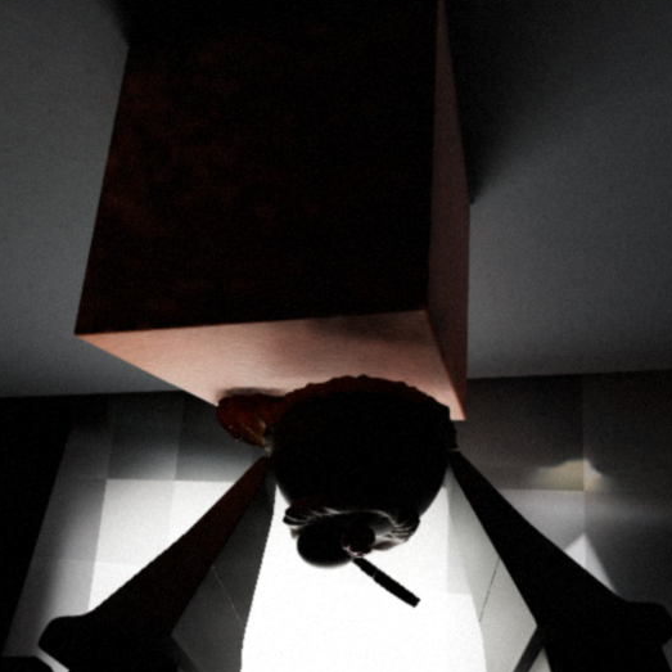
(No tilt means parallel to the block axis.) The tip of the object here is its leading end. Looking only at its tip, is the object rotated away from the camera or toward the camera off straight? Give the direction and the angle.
Away from the camera, 21°
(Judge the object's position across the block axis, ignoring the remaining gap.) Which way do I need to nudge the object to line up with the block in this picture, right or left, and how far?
Left, 20.2 mm
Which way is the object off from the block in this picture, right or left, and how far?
Right, 20.2 mm
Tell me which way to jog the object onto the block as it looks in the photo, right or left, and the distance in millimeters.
Left, 20.2 millimeters
